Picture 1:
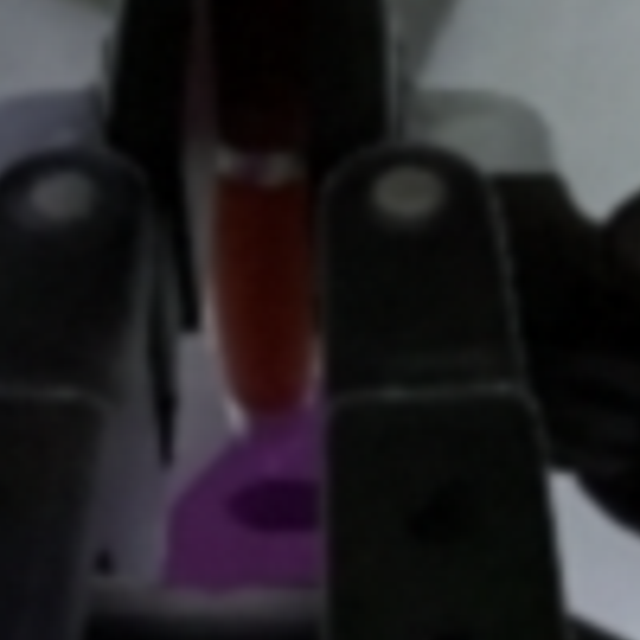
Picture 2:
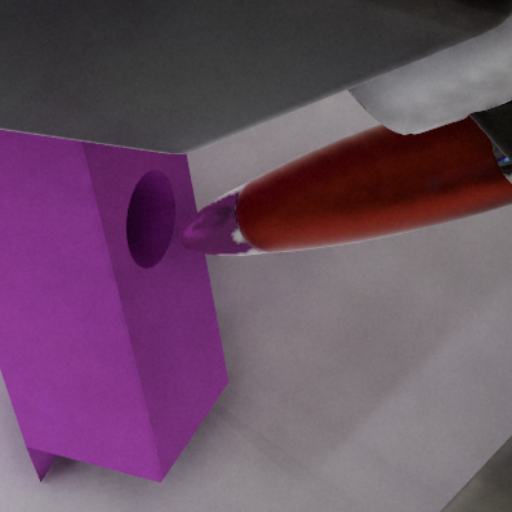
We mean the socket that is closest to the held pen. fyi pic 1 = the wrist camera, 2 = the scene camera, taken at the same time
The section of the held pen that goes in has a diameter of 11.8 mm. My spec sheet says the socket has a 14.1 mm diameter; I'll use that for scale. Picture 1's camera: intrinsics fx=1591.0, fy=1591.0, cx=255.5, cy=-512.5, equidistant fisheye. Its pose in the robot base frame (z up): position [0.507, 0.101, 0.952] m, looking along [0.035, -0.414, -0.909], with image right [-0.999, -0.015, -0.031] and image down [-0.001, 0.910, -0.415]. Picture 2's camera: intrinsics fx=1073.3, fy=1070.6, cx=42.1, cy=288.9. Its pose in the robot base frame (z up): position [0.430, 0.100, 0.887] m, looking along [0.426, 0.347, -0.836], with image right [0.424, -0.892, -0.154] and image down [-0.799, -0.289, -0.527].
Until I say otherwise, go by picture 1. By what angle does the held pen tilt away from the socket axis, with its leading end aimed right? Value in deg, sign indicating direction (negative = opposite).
0
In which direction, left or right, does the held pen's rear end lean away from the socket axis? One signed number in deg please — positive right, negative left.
0
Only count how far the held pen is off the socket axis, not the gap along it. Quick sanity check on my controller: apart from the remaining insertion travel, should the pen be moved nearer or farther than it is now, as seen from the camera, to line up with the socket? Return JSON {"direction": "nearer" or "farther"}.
{"direction": "nearer"}
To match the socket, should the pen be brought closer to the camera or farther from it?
Closer
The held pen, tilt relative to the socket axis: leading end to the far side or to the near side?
Far side
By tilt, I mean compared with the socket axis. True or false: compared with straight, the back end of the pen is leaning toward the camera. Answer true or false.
true
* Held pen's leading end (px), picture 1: (271, 461)
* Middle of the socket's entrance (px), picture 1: (287, 505)
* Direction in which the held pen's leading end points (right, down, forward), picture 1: [0.01, 0.95, 0.32]
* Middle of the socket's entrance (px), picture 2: (151, 219)
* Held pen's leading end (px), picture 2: (188, 238)
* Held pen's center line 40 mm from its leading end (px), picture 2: (418, 172)
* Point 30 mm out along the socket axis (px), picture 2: (359, 242)
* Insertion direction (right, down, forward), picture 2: [-0.82, -0.13, 0.56]
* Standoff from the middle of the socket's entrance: 2.9 mm
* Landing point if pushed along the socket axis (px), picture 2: (170, 235)
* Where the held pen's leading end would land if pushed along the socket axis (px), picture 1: (271, 481)
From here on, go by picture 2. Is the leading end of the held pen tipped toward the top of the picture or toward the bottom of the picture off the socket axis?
Down
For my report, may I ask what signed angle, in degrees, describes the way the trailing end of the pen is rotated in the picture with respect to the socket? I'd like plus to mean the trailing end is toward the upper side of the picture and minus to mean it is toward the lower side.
+15°
